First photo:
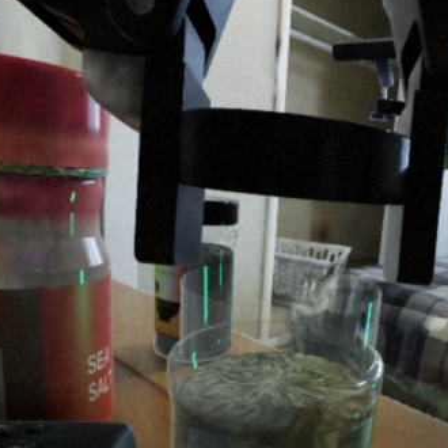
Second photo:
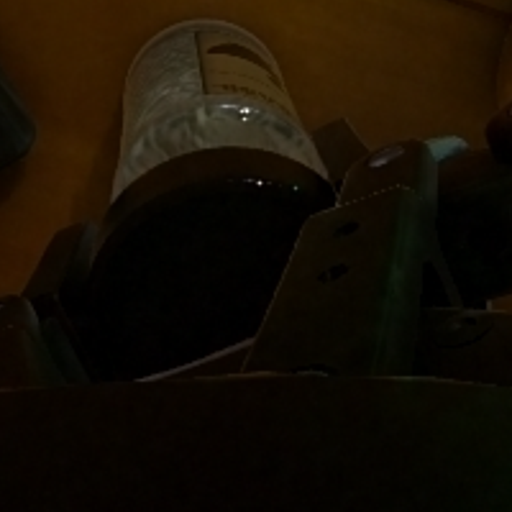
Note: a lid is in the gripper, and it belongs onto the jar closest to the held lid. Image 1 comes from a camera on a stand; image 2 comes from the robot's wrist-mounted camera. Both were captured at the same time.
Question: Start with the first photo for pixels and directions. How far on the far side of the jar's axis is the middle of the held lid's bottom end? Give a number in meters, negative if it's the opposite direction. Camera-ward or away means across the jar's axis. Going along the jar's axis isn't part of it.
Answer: 0.0046
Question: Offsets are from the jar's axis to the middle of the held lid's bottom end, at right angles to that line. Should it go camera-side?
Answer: Yes.
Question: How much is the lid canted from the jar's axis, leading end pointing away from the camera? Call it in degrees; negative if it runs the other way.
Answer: -1
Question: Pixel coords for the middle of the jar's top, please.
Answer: (281, 348)
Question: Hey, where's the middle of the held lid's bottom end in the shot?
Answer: (296, 194)
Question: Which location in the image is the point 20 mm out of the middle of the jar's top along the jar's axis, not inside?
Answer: (287, 255)
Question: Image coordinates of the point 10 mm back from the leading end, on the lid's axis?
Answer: (299, 143)
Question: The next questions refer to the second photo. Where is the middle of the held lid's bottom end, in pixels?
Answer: (228, 270)
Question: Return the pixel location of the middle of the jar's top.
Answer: (221, 209)
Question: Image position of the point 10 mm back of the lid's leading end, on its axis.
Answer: (231, 302)
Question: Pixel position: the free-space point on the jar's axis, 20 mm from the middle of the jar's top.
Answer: (229, 258)
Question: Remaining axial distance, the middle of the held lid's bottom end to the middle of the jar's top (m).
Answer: 0.0321 m
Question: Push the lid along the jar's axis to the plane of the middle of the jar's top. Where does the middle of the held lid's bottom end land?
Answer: (215, 189)
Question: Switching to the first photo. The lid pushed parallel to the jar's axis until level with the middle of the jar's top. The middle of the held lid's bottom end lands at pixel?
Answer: (285, 341)
